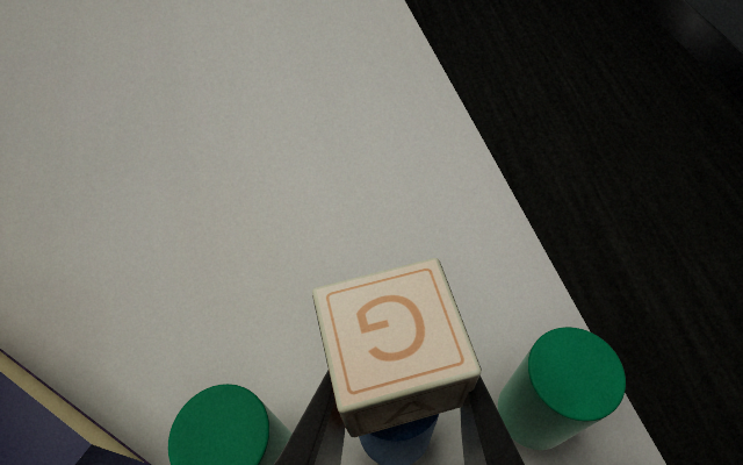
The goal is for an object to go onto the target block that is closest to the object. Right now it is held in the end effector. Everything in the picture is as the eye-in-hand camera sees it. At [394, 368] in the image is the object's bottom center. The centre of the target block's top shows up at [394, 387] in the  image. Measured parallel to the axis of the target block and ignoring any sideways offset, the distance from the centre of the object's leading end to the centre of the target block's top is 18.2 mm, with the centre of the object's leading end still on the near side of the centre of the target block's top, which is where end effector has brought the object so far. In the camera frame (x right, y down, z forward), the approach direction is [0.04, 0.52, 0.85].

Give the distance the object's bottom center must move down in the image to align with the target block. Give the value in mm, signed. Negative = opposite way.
0.3

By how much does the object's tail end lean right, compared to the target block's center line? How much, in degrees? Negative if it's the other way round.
1

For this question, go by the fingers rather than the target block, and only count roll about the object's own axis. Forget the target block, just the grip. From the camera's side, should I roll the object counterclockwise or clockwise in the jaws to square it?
clockwise

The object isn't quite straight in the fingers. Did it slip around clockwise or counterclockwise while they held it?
It slipped around counterclockwise, 18 degrees.
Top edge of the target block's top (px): [393, 339]
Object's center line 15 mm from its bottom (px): [394, 349]
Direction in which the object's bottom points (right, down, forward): [0.03, 0.53, 0.85]
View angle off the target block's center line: 14°
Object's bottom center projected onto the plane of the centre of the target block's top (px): [394, 386]
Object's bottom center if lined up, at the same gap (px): [394, 369]
